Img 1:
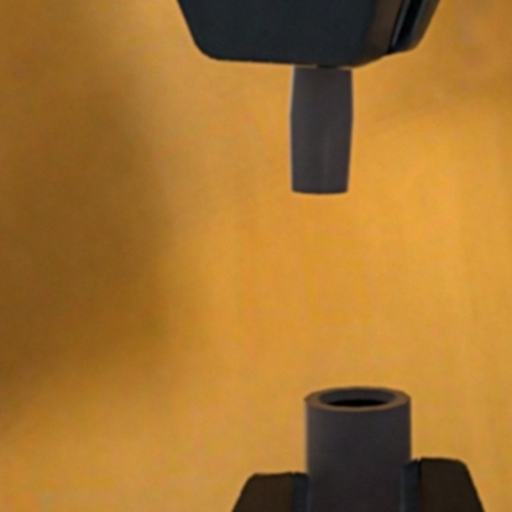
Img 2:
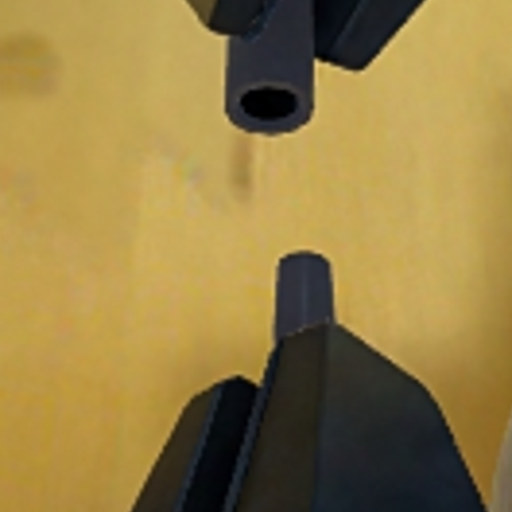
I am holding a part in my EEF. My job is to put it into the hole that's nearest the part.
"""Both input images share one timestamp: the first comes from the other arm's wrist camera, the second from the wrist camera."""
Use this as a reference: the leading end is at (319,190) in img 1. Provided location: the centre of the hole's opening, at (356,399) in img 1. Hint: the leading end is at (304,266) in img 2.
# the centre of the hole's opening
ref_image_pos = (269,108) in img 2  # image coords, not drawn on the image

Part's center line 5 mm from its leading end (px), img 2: (304,319)

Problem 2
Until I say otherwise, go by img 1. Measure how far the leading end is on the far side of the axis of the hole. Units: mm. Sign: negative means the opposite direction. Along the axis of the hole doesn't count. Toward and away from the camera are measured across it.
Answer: -1.5
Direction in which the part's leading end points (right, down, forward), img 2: [0.01, -0.70, 0.72]
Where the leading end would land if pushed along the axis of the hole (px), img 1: (318,403)
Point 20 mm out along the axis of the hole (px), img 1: (357,145)
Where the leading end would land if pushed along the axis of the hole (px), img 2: (305,108)
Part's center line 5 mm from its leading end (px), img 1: (321,127)

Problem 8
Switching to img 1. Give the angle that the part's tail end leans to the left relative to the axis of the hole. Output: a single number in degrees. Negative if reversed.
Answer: -1

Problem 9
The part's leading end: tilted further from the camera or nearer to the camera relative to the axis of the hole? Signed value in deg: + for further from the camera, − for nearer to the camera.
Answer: 5

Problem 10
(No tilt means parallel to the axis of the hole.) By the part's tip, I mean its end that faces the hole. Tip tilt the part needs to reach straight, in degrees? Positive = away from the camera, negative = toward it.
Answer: -5°
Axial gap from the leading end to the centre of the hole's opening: 16.4 mm
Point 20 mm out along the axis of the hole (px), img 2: (262,305)
